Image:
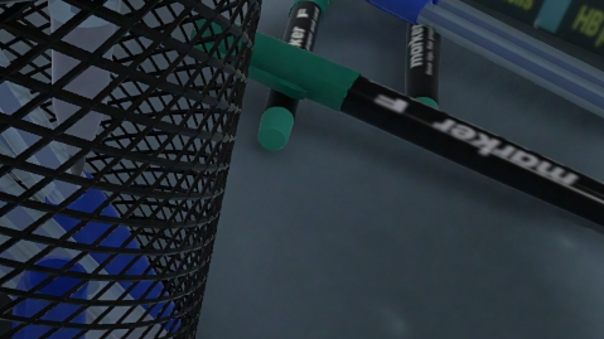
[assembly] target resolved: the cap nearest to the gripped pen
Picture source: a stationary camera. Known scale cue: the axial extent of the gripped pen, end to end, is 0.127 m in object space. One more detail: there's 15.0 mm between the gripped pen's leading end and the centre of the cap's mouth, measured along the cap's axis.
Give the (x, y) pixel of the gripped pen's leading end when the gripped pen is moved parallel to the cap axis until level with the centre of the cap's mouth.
[71, 266]
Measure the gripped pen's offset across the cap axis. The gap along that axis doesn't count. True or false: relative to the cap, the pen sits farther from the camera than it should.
True
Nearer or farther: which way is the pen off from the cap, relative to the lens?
Farther
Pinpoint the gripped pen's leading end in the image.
[75, 183]
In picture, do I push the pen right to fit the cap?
No
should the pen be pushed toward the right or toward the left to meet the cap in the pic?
toward the left
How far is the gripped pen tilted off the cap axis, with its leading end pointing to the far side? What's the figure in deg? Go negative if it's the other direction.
+6.0
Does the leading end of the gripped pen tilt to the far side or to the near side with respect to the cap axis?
far side
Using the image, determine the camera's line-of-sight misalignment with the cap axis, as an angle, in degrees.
45.3
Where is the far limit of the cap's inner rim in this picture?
[56, 258]
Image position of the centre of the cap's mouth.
[55, 277]
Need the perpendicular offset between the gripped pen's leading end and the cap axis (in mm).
3.2
